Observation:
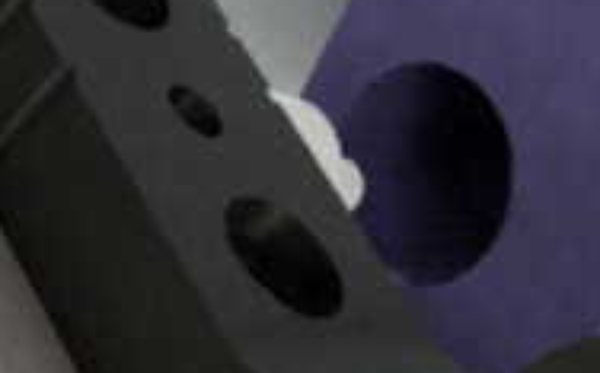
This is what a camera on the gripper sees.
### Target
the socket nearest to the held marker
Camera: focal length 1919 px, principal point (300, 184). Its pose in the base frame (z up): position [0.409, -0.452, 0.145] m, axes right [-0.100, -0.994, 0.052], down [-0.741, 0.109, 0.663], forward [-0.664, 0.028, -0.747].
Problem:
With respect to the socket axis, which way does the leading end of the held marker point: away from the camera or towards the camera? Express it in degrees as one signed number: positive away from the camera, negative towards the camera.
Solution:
1
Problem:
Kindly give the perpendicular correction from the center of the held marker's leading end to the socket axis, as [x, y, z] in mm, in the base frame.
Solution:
[2.2, -3.1, 1.3]
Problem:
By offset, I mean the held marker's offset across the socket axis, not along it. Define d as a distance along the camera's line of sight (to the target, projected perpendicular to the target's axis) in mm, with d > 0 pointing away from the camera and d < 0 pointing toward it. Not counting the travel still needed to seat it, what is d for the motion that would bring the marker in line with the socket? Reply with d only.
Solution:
-3.8
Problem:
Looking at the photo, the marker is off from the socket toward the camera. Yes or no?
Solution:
No
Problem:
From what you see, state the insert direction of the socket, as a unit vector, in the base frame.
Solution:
[-0.58, -0.62, -0.52]
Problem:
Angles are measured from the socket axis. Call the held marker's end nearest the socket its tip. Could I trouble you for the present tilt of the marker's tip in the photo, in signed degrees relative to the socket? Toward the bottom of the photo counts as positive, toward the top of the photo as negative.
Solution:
+4°
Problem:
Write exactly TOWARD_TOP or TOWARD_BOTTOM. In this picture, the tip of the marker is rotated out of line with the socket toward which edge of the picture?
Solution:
TOWARD_BOTTOM
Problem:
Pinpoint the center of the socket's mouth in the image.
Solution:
(418, 174)
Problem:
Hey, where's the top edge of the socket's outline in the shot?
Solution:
(421, 61)
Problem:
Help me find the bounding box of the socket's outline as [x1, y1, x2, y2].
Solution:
[331, 62, 512, 287]
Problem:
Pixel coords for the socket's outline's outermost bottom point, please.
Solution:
(415, 287)
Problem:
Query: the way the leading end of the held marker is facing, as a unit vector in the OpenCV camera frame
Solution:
[0.63, 0.09, 0.77]
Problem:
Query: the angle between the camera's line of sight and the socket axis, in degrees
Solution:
37 degrees
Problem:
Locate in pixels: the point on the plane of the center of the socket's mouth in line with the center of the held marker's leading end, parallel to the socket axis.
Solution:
(376, 189)
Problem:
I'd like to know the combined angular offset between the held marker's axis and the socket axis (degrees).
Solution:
5 degrees
